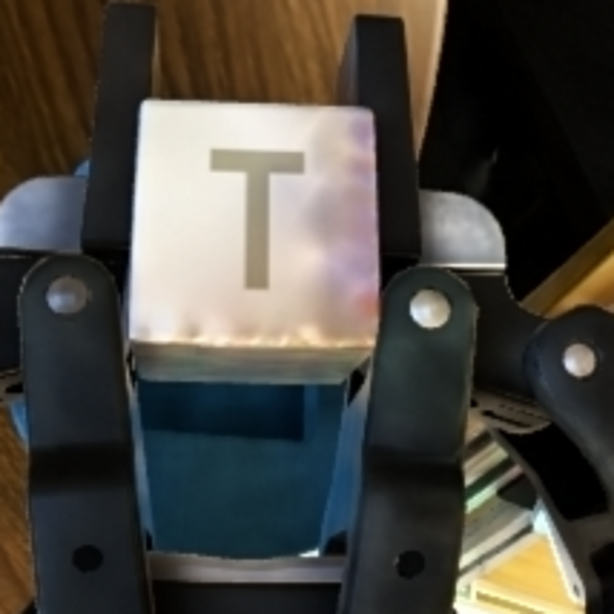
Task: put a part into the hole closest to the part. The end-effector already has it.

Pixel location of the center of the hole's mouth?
(226, 344)
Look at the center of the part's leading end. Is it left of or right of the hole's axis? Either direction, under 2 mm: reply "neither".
neither
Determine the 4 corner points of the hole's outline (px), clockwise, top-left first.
(143, 250), (318, 266), (316, 442), (125, 427)
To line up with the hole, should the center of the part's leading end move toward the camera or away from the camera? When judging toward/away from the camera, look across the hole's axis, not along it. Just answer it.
toward
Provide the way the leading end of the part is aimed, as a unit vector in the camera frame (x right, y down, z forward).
[-0.08, 0.41, 0.91]
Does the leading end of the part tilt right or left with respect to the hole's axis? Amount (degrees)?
right, 1 degree
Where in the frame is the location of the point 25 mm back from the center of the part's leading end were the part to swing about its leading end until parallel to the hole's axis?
(262, 199)
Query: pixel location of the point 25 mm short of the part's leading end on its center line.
(251, 231)
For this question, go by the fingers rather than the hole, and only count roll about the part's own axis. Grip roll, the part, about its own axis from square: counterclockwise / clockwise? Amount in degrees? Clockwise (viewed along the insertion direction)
counterclockwise, 1 degree
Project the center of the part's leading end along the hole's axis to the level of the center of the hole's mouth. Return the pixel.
(229, 332)
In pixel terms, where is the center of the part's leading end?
(242, 281)
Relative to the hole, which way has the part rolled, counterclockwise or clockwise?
counterclockwise
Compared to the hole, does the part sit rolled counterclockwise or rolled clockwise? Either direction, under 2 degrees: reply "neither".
counterclockwise
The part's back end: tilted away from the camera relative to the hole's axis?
no
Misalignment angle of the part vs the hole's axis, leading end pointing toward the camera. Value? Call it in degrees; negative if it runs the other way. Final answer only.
-10
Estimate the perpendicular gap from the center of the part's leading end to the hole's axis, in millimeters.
2 mm
